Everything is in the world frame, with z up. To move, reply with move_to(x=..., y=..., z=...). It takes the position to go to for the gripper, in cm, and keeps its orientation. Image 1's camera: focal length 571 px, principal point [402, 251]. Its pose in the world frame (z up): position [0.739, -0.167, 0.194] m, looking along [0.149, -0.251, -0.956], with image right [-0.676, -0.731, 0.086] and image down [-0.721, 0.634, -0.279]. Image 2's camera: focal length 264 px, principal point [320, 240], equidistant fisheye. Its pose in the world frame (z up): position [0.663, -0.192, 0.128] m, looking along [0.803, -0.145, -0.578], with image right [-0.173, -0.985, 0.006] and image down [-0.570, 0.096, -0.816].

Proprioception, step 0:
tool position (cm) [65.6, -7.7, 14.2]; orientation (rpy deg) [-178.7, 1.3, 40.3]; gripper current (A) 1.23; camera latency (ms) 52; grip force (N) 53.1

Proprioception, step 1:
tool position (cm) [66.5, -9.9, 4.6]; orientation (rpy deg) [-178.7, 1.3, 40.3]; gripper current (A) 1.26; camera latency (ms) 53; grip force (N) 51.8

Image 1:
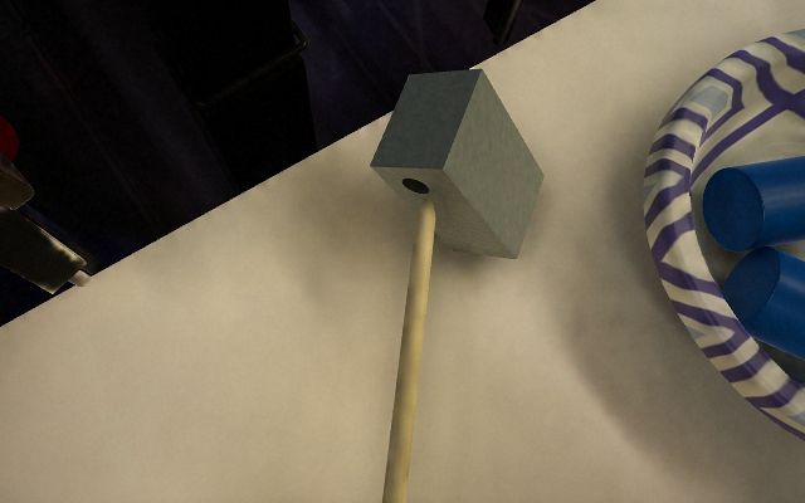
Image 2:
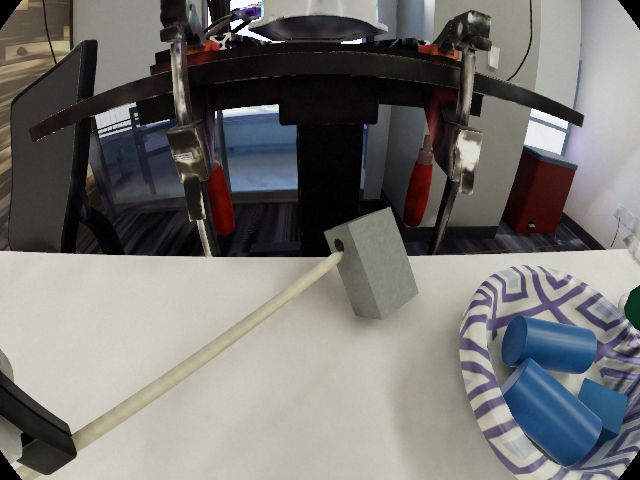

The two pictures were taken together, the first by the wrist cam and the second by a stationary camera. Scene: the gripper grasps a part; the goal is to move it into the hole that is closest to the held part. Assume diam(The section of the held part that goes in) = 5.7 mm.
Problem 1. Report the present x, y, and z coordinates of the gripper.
[66.5, -9.9, 4.6]
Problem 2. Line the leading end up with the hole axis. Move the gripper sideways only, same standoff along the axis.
move_to(x=66.9, y=-9.7, z=4.7)
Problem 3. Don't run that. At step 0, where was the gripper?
[65.6, -7.7, 14.2]
